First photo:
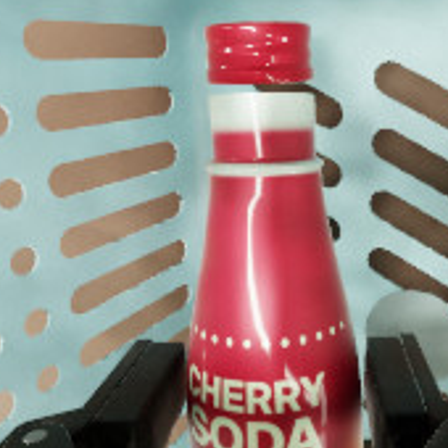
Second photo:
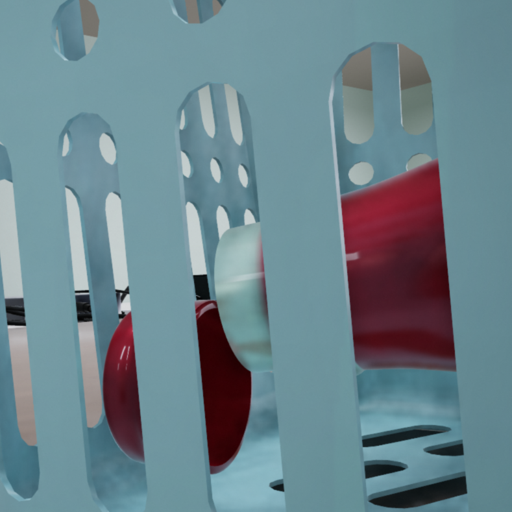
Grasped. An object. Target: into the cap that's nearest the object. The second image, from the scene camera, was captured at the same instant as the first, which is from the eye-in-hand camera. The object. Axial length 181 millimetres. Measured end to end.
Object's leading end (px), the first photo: (262, 96)
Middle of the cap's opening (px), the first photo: (261, 82)
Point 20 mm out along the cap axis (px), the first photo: (264, 147)
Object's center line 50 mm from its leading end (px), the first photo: (269, 272)
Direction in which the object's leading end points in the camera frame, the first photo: [-0.02, -0.98, -0.20]
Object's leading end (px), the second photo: (246, 299)
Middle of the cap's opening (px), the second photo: (218, 385)
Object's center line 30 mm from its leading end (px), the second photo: (407, 273)
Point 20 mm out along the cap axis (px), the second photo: (323, 391)
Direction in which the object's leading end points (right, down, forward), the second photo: [-0.82, 0.19, 0.54]
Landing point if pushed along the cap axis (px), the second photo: (232, 299)
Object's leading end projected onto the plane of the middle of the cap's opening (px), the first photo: (261, 84)

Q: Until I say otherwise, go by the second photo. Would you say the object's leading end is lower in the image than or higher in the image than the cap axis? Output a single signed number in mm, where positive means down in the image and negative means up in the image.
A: -16.6

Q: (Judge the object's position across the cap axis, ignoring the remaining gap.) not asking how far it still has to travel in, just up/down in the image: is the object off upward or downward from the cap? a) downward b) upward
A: b

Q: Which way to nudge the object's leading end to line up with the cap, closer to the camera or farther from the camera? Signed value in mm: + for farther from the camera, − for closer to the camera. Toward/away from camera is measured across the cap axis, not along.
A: -6.8

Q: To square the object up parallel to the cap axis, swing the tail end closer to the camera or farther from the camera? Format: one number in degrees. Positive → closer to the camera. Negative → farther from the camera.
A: +2

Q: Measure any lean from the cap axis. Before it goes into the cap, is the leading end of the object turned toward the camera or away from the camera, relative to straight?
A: toward

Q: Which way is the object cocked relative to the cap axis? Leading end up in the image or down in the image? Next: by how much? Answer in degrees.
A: Down, 7°

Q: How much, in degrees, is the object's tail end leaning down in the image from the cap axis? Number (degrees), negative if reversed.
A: -7

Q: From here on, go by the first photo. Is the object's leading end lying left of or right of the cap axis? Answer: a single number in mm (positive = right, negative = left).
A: +0.1
